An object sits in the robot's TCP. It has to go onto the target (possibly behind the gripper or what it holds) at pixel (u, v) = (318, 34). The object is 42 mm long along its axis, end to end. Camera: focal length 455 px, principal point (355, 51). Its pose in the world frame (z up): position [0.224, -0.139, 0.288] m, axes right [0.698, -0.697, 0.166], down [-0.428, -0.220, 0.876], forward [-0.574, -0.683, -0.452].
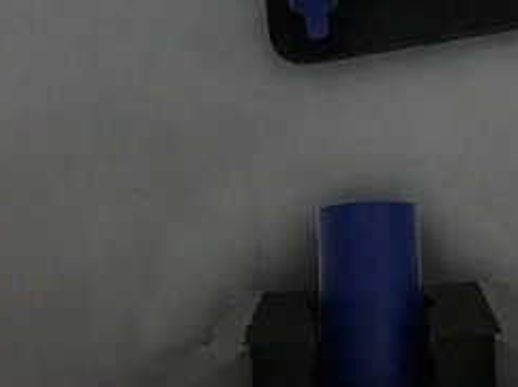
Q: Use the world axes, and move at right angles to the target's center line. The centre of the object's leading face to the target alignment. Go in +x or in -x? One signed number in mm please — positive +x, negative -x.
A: 2
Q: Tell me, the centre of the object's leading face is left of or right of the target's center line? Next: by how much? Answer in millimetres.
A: Right, 4 mm
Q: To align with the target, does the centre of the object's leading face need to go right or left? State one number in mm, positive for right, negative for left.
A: -4
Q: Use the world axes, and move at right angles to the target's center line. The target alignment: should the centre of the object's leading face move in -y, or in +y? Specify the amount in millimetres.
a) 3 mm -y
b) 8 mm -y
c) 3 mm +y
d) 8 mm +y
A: d
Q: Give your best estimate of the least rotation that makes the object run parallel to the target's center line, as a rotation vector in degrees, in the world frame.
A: [4, 6, 0]
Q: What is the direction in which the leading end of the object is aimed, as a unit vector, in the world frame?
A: [0.11, -0.07, -0.99]
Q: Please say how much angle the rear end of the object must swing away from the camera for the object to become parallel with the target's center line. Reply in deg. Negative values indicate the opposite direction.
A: -1
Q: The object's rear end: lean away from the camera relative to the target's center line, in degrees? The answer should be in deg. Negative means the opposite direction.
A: 1
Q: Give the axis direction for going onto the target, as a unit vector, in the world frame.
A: [0.00, 0.00, -1.00]
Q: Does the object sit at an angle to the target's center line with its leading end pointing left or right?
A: Right
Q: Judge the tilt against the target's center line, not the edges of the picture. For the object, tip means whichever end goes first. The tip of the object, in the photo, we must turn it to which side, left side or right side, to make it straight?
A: left
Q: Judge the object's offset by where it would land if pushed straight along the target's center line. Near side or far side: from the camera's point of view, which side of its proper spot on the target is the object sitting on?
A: Far side
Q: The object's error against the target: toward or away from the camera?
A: Away
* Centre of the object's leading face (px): (366, 208)
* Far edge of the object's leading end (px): (367, 214)
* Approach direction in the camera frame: [-0.17, -0.88, 0.45]
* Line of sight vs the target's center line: 60°
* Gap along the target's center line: 35 mm
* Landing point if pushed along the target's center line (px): (339, 47)
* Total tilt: 7°
